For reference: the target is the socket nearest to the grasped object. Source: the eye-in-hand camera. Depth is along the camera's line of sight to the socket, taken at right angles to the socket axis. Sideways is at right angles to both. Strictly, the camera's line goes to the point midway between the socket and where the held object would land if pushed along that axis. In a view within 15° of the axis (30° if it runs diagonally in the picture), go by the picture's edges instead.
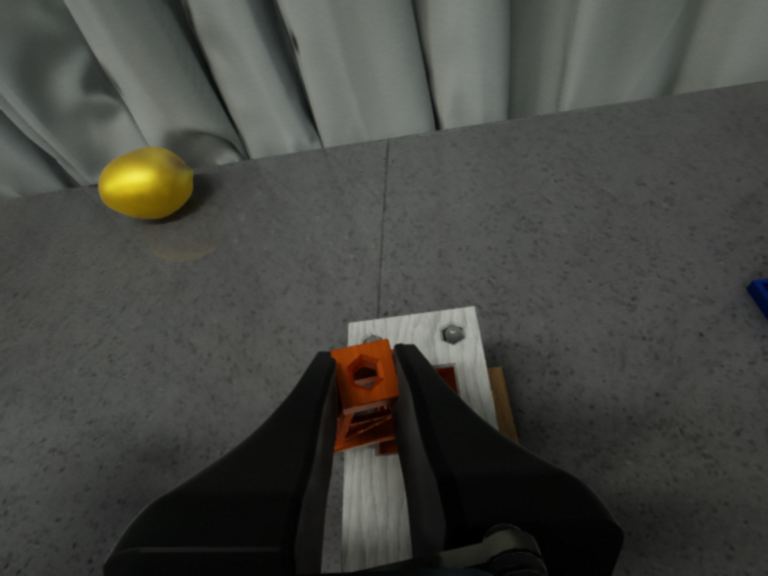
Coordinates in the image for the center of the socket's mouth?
[417, 407]

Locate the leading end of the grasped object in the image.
[365, 402]

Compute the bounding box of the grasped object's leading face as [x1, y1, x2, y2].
[317, 354, 414, 454]

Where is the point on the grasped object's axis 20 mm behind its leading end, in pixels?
[365, 389]

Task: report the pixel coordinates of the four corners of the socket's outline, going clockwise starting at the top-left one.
[375, 373], [454, 363], [466, 447], [376, 454]

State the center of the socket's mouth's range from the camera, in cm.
16.2 cm

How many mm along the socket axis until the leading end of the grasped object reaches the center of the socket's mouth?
8 mm

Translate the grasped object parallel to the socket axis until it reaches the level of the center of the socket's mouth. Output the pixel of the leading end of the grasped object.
[370, 410]

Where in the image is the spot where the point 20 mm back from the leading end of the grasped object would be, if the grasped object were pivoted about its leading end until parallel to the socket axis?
[350, 379]

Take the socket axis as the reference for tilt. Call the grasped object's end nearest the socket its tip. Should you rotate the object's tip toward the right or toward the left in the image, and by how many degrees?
Toward the right, 8°

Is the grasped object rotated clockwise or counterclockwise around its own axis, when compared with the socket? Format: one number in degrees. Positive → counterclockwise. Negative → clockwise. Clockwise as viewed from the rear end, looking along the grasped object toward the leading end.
+11

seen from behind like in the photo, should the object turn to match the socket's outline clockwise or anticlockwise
clockwise

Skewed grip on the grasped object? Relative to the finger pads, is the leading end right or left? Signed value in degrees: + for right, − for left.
0

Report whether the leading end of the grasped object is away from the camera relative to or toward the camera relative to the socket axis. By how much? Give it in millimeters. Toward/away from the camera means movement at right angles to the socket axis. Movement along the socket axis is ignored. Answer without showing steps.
8 mm away

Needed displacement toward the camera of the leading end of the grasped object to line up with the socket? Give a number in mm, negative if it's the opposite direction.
+8

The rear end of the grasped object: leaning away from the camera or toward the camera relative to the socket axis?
toward

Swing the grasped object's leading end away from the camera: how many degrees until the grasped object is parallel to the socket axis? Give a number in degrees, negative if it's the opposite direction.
-16

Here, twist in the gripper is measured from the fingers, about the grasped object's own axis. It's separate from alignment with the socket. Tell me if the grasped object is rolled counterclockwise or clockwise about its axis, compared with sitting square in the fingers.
counterclockwise

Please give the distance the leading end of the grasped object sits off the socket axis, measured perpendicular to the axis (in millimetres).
18
